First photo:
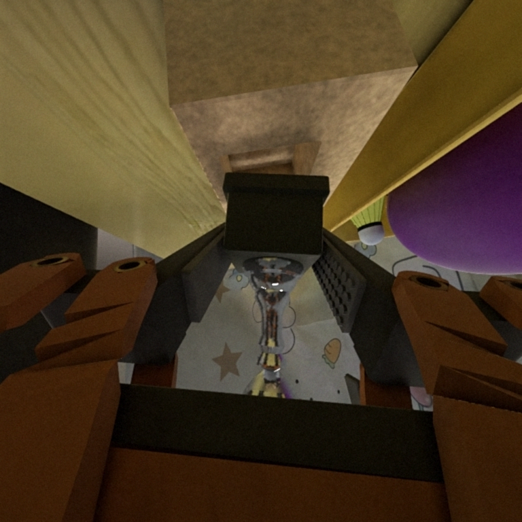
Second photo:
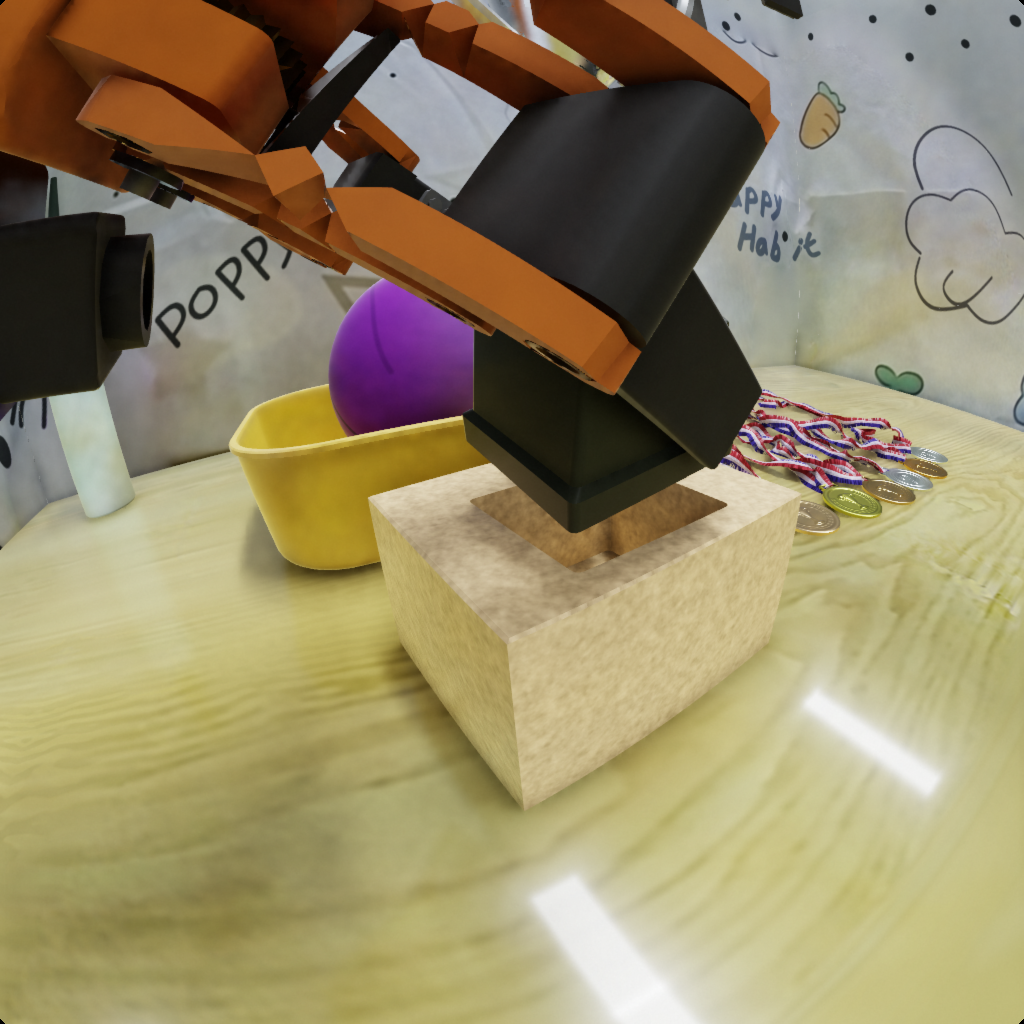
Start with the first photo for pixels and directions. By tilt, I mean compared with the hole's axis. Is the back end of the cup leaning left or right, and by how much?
Left, 11°

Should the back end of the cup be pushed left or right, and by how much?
Right, 11°

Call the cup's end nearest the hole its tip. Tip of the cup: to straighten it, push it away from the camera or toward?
Toward
